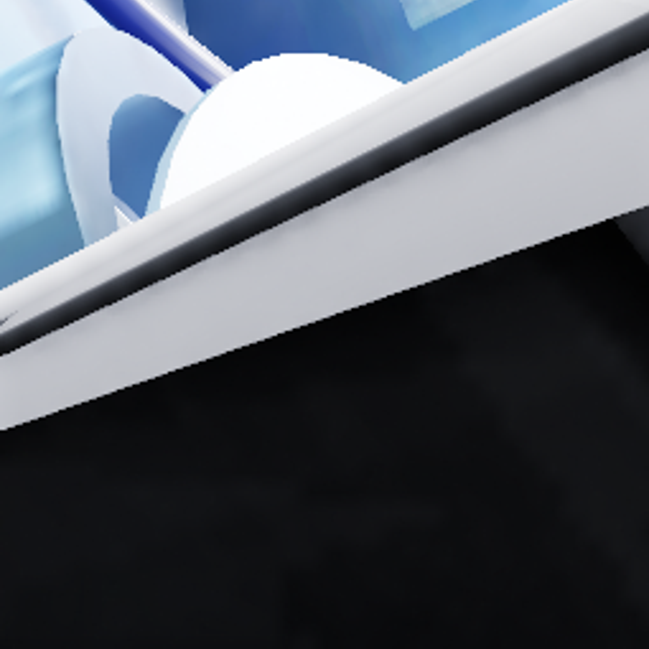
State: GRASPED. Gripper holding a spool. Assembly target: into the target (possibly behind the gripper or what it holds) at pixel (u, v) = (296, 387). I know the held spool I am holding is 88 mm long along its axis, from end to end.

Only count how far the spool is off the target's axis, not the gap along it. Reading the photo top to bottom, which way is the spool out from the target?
Toward the bottom
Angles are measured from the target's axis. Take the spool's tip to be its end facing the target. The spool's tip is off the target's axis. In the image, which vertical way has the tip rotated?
Up
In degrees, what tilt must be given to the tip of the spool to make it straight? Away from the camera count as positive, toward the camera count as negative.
-24°
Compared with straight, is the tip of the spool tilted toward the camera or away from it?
The tip is tilted 24° away from the camera.
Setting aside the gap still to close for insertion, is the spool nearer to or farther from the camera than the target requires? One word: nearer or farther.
nearer
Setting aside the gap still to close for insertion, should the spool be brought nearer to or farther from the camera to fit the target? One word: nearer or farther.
farther
